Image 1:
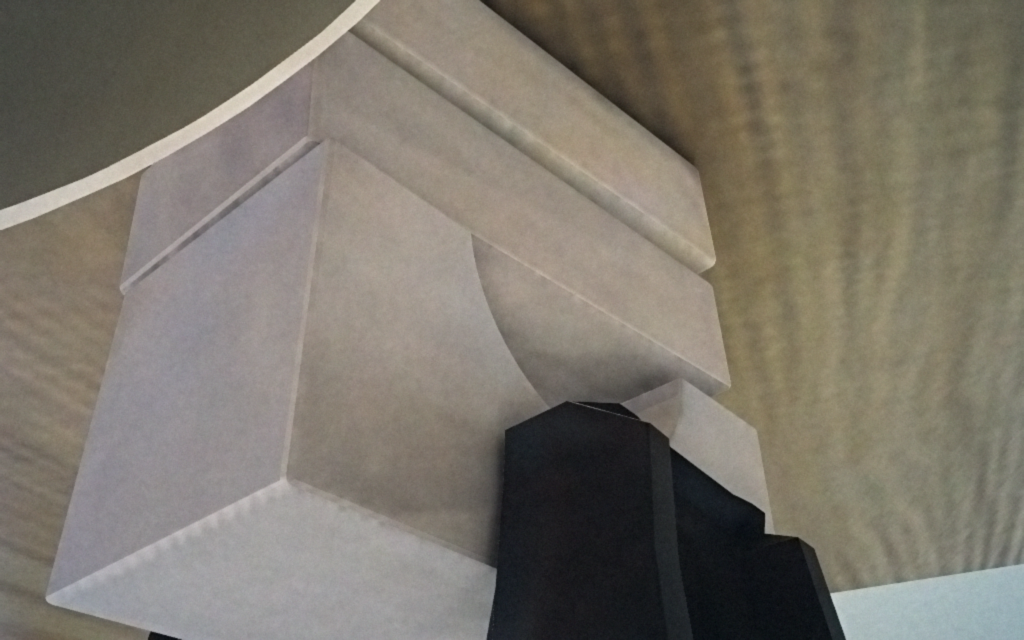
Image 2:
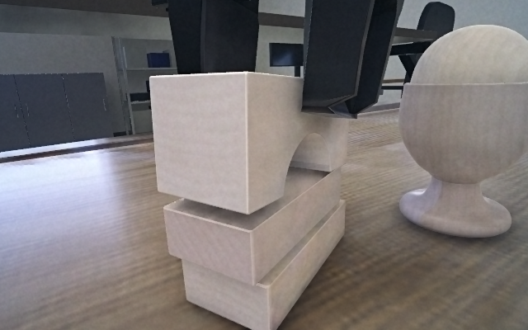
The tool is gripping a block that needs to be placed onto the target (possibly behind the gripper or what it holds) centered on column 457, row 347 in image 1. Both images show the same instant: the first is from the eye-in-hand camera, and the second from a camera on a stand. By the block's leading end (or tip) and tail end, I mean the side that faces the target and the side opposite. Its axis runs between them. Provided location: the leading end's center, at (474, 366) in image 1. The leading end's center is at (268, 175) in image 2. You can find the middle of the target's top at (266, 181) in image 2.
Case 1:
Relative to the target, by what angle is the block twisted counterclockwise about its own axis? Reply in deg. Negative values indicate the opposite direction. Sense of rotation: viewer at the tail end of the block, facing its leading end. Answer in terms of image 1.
-1
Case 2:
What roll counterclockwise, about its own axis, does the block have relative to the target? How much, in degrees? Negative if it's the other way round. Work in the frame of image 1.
-1
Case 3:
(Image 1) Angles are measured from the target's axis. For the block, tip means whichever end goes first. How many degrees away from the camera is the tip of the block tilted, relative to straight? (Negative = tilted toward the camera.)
3°
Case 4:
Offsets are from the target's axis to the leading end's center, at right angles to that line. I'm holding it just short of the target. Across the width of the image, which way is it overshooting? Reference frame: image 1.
To the right.
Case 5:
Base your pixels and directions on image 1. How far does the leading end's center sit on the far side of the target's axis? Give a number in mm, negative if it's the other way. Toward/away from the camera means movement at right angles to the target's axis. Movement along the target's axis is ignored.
0
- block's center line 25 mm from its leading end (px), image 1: (470, 608)
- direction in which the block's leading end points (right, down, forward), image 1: [-0.01, -0.81, 0.58]
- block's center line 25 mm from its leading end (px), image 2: (269, 94)
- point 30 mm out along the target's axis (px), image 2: (263, 85)
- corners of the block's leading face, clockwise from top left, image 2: (156, 192), (278, 155), (346, 164), (248, 215)
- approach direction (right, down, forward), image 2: [0.03, 0.96, 0.27]
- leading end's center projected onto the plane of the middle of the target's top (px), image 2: (268, 183)
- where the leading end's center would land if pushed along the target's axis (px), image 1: (473, 345)
